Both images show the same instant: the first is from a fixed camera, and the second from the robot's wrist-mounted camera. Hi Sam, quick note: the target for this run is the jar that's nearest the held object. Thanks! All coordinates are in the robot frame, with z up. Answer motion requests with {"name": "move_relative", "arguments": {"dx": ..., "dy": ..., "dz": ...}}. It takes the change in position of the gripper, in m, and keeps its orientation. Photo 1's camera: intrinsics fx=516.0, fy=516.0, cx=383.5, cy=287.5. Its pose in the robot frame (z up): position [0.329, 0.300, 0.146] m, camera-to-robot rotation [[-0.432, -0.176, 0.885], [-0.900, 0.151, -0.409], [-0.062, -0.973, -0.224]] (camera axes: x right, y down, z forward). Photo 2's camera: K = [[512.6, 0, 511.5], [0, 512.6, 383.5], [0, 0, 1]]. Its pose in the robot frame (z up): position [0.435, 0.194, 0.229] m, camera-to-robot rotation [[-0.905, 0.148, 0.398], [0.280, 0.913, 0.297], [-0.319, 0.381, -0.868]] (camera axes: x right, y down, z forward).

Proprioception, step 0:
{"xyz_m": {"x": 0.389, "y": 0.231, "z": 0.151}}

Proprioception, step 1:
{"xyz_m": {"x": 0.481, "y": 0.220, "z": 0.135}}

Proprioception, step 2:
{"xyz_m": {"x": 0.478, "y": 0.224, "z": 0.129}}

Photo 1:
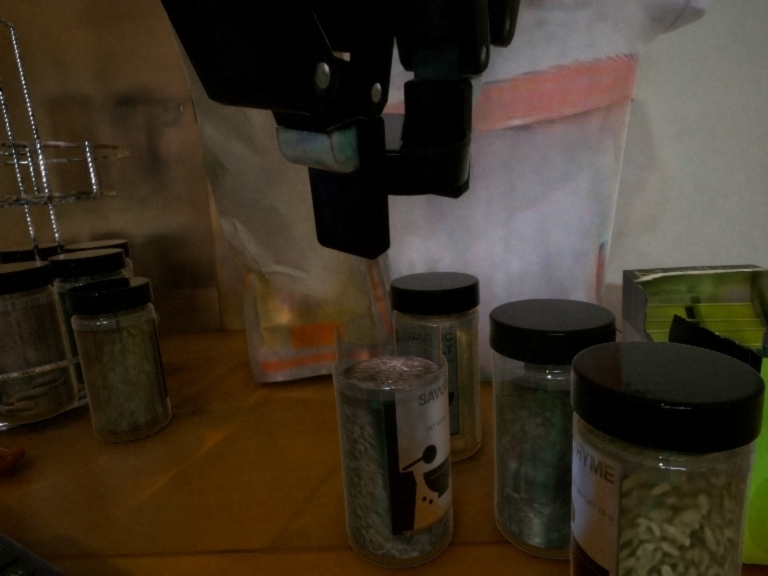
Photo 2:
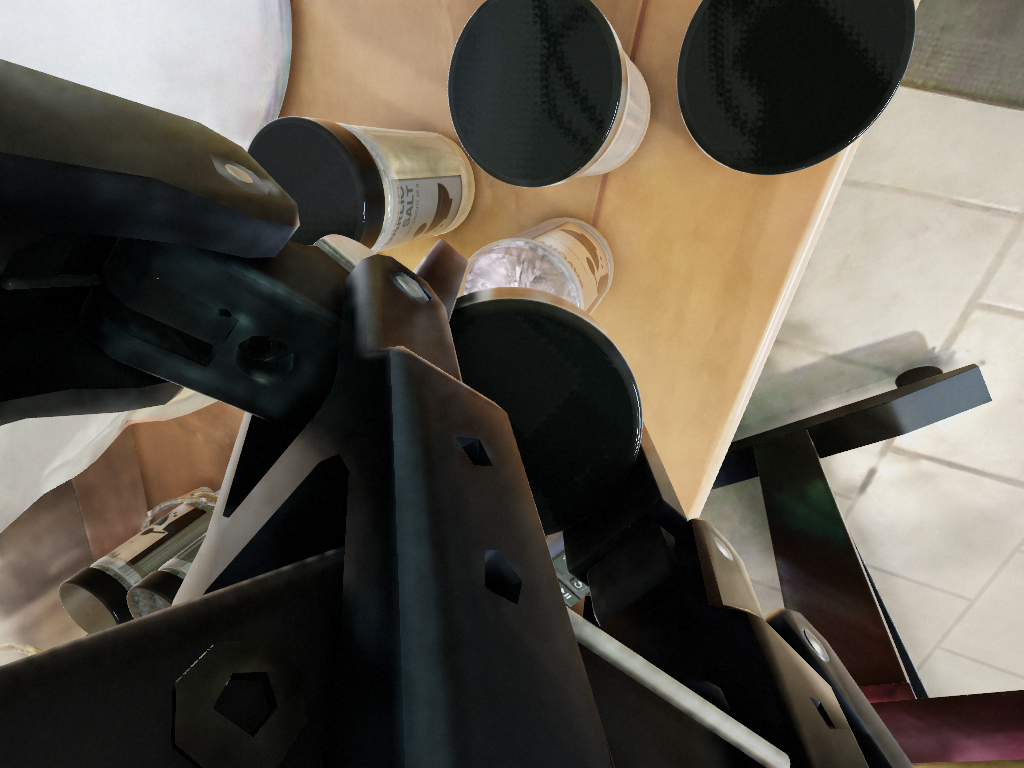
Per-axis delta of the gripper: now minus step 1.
{"x": -0.003, "y": 0.004, "z": -0.006}

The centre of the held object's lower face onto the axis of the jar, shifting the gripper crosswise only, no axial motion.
{"name": "move_relative", "arguments": {"dx": 0.023, "dy": -0.005, "dz": 0.000}}
